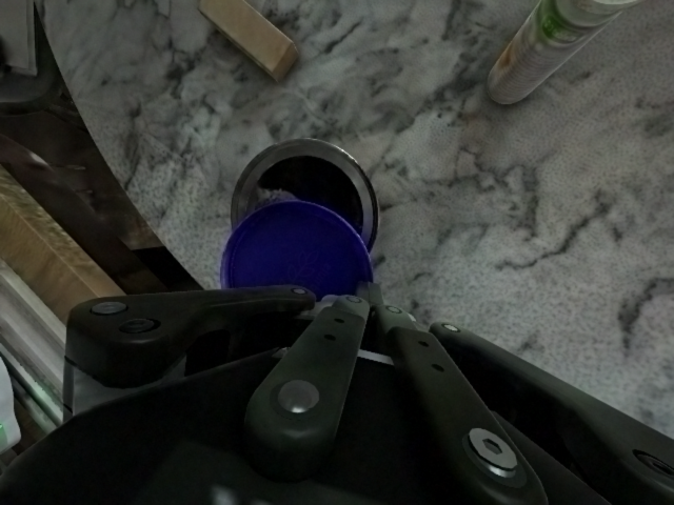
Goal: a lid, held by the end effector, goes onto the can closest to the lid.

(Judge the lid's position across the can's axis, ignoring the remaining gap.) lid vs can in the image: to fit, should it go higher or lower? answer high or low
high
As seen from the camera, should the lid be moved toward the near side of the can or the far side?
near
